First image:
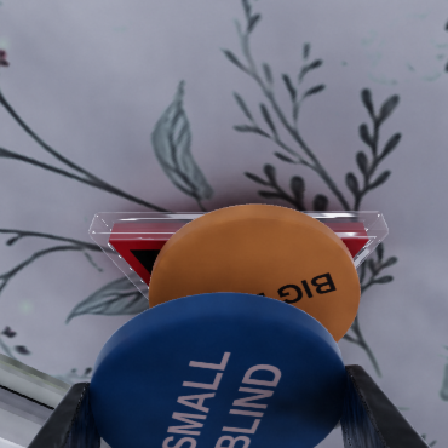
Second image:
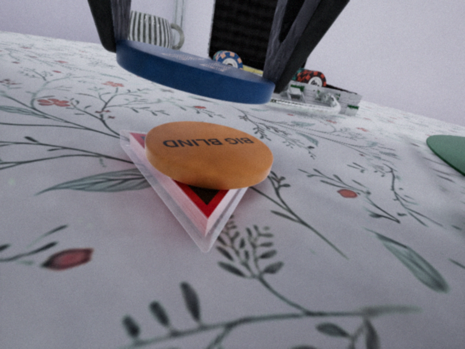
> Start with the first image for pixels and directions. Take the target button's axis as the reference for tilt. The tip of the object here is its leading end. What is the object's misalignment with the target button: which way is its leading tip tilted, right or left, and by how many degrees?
Left, 4 degrees
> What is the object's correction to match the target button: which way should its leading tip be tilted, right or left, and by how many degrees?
Right, 4 degrees
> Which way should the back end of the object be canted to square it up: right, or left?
It should be canted left.
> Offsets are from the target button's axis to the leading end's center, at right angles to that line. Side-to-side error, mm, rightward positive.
-7.6 mm
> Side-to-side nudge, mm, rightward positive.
7.6 mm
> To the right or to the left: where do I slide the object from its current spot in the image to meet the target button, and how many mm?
To the right, 7.6 mm
